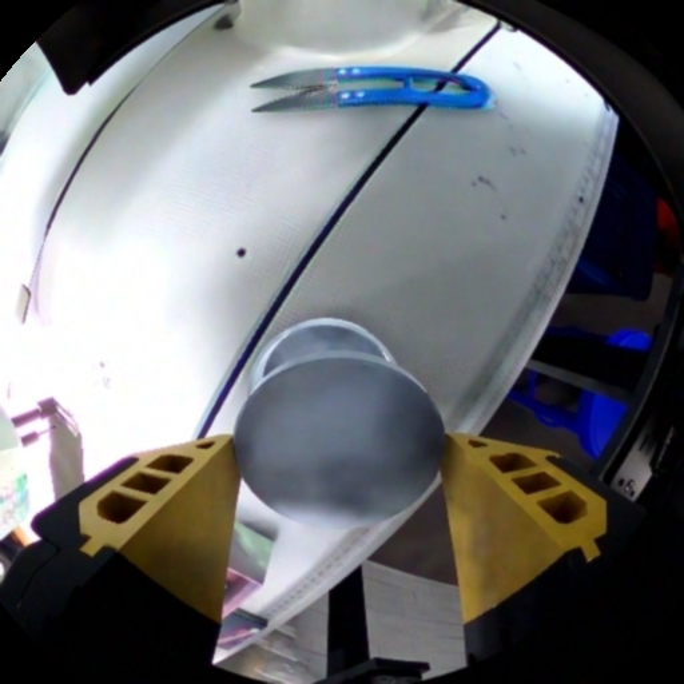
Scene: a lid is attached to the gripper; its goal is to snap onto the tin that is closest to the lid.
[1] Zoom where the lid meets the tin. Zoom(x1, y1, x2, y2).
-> zoom(150, 170, 490, 510)
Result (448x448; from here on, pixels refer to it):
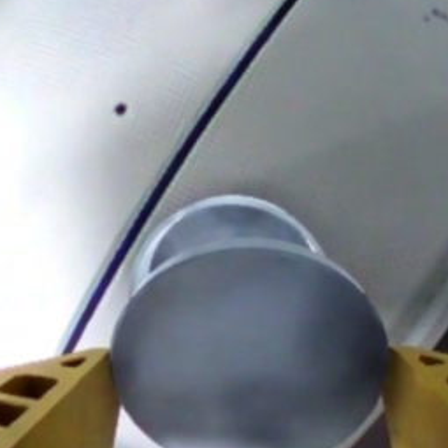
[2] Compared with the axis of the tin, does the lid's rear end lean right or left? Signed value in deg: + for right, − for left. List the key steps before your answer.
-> Leading end at (249, 366)
10 mm back along its center line: (249, 391)
If it were straight, that would be at (249, 386)
The difference has a component of 0.6 px right
At about 4.35 px/mm, that's 0.6 / 4.35 = 0.1 mm
Its rear end leans asin(0.1 / 10) = 1° that way, so its leading end points left
Answer: 1
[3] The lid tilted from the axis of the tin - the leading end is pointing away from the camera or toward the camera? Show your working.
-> Leading end at (249, 366)
10 mm back along its center line: (249, 391)
If it were straight, that would be at (249, 386)
The difference has a component of 5.0 px away from the camera
At about 3.65 px/mm, that's 5.0 / 3.65 = 1.4 mm
Its rear end leans asin(1.4 / 10) = 8° that way, so its leading end points toward the camera
Answer: Toward
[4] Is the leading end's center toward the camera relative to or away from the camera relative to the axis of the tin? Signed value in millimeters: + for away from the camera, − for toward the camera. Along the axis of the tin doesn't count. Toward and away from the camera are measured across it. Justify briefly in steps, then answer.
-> Leading end at (249, 366), tin at (230, 303)
Gap along the axis ≈ 24.9 mm
Pushed straight on, it lands at (249, 330)
Its miss has a component of 25.3 px away from the camera
Scale that way ≈ 3.01 px/mm
Offset = 25.3 / 3.01 = 8.4 mm
Answer: 8.4
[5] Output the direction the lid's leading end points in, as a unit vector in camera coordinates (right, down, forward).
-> [-0.01, -0.26, 0.97]
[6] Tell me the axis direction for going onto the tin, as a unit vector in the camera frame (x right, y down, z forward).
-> [-0.01, -0.12, 0.99]
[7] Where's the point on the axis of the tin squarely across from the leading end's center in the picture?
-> (226, 335)
